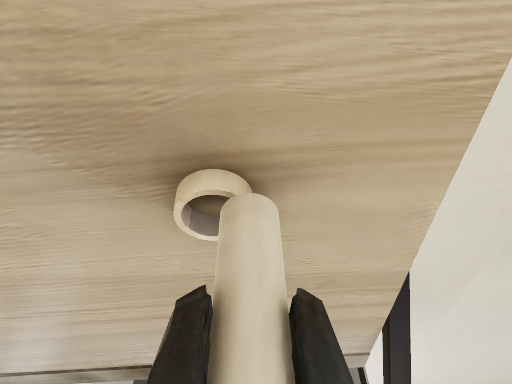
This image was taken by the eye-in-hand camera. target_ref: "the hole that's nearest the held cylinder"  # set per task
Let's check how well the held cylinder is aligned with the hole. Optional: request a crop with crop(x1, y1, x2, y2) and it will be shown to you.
crop(50, 74, 360, 384)
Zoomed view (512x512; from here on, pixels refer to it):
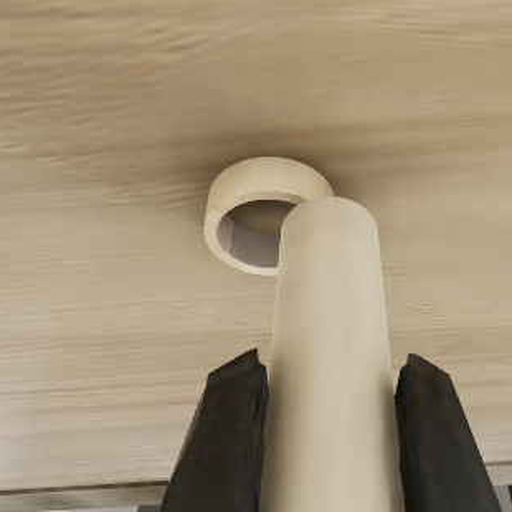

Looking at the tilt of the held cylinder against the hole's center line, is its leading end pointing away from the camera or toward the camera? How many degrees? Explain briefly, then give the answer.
Leading end at (329, 233)
50 mm back along its center line: (330, 375)
If it were straight, that would be at (334, 390)
The difference has a component of 12.9 px toward the camera
At about 1.98 px/mm, that's 12.9 / 1.98 = 6.5 mm
Its tail end leans asin(6.5 / 50) = 7° that way, so its leading end points away from the camera
So: away, 7 deg

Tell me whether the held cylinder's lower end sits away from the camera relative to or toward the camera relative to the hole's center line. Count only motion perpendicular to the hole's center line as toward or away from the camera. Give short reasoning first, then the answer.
Leading end at (329, 233), hole at (270, 236)
Gap along the axis ≈ 3.4 mm
Pushed straight in, it lands at (329, 225)
Its miss has a component of 11.7 px toward the camera
Scale that way ≈ 2.13 px/mm
Offset = 11.7 / 2.13 = 5.5 mm
So: toward

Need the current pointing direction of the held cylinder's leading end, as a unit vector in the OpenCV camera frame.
[-0.02, -0.62, 0.79]

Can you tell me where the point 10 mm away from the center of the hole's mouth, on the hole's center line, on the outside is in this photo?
(268, 262)
